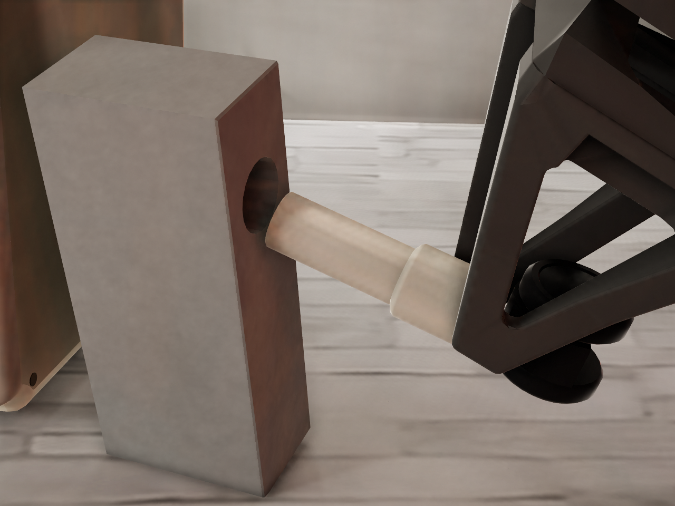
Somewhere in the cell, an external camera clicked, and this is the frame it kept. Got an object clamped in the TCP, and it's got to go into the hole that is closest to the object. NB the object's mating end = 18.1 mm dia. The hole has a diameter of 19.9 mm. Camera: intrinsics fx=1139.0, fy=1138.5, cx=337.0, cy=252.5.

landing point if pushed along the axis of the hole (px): (266, 216)
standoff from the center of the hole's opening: 4 mm
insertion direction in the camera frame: [-0.92, -0.19, 0.35]
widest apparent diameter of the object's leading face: 60 px
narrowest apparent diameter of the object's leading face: 13 px
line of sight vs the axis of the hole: 65°
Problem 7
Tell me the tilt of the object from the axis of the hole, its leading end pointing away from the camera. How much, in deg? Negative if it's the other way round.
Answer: -11
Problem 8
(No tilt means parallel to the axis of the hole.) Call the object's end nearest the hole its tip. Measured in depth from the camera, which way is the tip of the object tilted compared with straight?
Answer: Toward the camera
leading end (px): (278, 218)
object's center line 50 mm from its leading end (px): (454, 300)
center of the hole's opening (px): (260, 195)
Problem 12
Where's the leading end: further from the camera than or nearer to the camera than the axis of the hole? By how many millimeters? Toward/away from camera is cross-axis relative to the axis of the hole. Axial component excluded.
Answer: further, 6 mm
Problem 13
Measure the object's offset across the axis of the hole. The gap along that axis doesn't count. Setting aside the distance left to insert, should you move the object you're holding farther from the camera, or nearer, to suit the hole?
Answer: Nearer
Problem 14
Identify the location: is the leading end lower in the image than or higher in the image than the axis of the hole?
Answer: lower
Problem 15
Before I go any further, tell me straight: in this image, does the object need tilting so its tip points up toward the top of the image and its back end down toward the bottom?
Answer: No
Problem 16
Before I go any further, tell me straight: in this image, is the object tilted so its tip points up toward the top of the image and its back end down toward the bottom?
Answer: Yes
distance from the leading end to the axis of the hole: 7 mm
